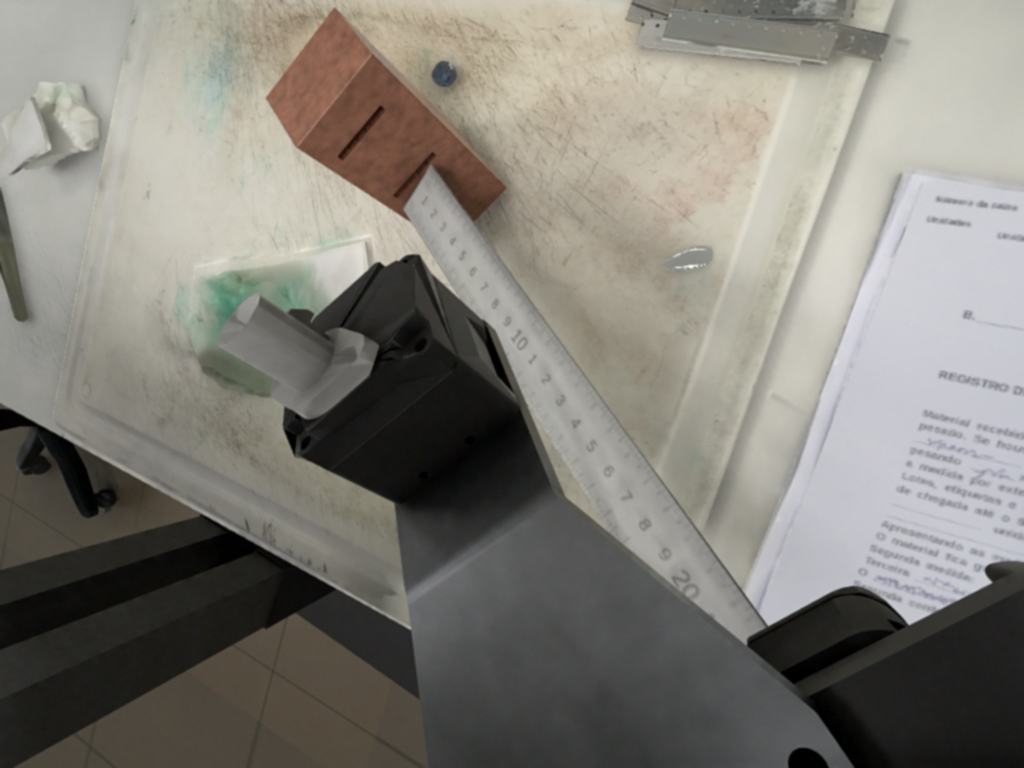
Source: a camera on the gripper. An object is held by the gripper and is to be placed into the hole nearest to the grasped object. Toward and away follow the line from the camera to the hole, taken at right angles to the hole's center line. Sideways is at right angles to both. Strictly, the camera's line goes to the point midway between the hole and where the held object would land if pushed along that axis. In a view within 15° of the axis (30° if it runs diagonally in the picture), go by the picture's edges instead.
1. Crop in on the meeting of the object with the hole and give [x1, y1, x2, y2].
[350, 110, 540, 300]
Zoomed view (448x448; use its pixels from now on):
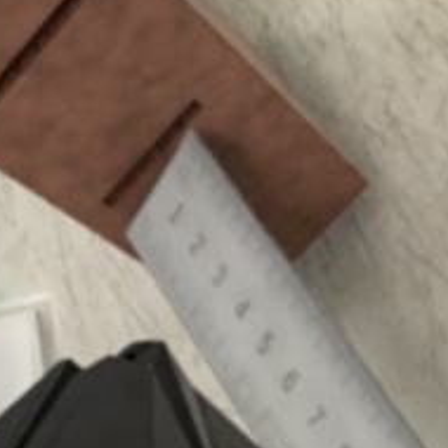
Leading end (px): [158, 182]
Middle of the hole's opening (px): [152, 154]
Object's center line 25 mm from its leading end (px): [210, 259]
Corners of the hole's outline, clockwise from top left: [194, 97], [204, 106], [111, 208], [101, 201]
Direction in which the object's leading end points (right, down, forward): [-0.47, -0.75, 0.47]
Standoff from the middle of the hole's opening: 6.8 mm
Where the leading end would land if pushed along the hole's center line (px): [143, 162]
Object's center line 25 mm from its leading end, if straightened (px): [217, 263]
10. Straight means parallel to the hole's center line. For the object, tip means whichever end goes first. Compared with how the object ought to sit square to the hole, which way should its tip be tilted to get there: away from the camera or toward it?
Toward it
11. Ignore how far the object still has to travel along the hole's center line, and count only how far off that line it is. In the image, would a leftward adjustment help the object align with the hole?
No
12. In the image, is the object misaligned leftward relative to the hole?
Yes
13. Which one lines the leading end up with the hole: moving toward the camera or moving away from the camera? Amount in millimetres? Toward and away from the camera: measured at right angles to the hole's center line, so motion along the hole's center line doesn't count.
Toward, 0.2 mm
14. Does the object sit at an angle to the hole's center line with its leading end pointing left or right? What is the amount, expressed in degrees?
Right, 1°
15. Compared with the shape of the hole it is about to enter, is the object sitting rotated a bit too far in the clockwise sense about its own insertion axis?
No
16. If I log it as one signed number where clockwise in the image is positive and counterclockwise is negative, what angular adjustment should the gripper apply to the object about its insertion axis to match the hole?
12°
